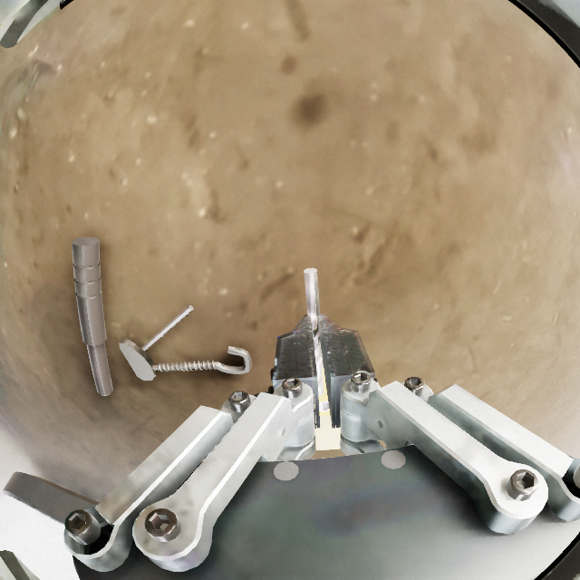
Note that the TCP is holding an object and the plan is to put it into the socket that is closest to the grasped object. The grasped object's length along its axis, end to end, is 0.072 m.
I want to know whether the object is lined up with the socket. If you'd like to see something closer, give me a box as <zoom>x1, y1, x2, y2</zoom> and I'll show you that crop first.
<zoom>260, 340, 360, 440</zoom>
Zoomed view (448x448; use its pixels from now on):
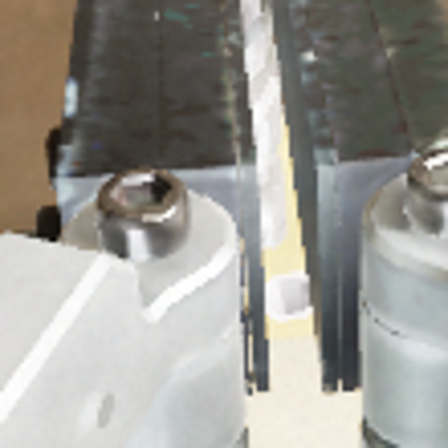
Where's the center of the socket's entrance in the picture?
[289, 296]
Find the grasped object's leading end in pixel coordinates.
[264, 233]
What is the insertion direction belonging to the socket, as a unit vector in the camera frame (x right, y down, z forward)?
[0.21, 0.90, 0.39]
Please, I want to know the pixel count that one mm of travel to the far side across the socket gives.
5.3
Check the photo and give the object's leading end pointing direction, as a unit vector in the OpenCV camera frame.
[0.10, 0.89, 0.44]
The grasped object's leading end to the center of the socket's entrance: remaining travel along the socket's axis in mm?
17.6 mm
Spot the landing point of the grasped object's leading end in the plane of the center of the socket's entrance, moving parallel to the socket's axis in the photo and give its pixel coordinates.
[284, 324]
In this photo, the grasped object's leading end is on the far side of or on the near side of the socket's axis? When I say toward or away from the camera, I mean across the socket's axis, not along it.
near side
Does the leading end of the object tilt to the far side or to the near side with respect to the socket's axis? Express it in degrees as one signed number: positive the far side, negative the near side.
+3
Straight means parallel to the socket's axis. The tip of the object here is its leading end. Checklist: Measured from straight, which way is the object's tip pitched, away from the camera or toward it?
The tip is pitched 3° away from the camera.
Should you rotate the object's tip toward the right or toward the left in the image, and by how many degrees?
Toward the right, 6°
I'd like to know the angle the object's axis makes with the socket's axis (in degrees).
7°
